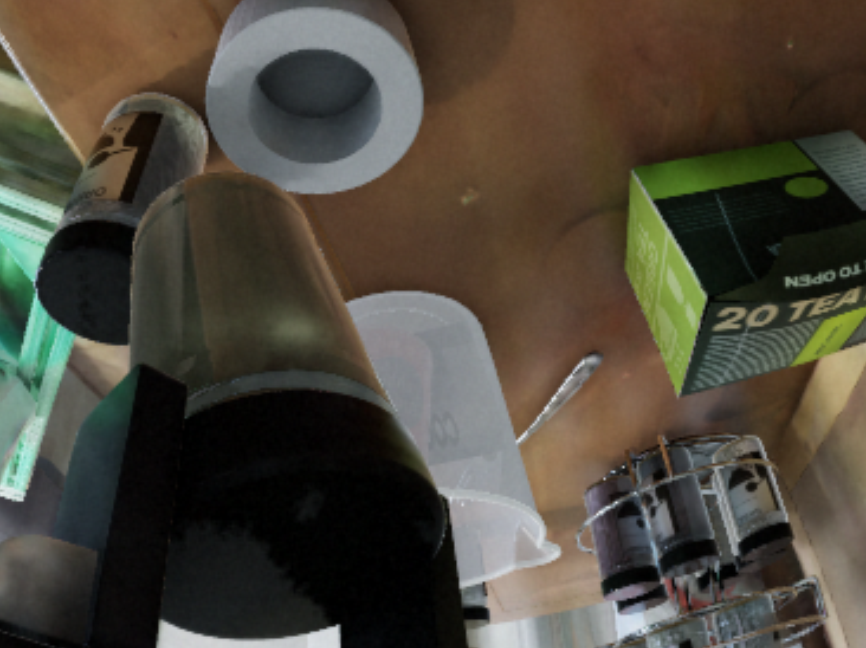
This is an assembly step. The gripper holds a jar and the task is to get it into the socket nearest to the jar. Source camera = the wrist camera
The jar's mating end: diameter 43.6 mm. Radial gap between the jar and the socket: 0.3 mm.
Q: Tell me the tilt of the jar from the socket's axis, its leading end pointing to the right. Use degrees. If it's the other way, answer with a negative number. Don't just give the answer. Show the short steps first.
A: Leading end at [222, 250]
50 mm back along its center line: [249, 384]
If it were straight, that would be at [195, 429]
The difference has a component of 52.7 px to the right
At about 5.36 px/mm, that's 52.7 / 5.36 = 9.8 mm
Its rear end leans asin(9.8 / 50) = 11° that way, so its leading end points to the left
Final answer: -11
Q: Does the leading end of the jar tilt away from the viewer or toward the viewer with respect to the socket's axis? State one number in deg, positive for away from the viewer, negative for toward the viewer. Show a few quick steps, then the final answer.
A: If it were straight, the jar would be seen about 44° from end-on
It's seen about 29° from end-on
Its rear end leans 44 - 29 = 15° toward the viewer, so its leading end points away from the viewer
Final answer: 15
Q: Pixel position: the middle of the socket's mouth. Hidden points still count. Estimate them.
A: [314, 109]
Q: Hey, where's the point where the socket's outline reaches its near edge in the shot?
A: [322, 48]
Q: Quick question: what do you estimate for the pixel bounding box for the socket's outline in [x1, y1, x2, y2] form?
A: [247, 48, 382, 163]
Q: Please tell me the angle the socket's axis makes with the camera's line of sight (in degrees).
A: 31
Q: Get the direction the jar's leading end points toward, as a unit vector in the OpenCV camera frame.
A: [-0.21, -0.47, 0.85]
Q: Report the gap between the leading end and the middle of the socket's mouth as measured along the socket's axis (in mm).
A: 68.3
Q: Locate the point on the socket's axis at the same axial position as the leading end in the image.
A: [312, 255]
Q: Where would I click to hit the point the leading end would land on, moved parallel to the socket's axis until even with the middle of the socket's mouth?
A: [246, 105]
